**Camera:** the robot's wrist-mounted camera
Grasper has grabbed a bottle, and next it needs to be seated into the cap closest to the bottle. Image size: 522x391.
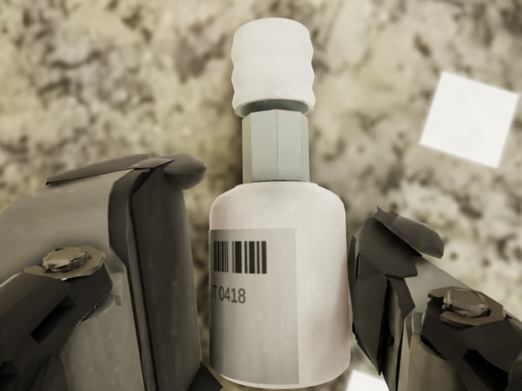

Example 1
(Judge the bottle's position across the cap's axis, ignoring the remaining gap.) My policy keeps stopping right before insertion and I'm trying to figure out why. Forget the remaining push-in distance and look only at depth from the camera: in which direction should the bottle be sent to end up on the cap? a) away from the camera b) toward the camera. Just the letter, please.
a
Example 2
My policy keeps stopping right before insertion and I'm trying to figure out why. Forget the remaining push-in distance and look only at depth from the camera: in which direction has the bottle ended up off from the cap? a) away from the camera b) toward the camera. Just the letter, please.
b
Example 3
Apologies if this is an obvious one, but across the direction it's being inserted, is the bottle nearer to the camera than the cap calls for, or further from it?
nearer
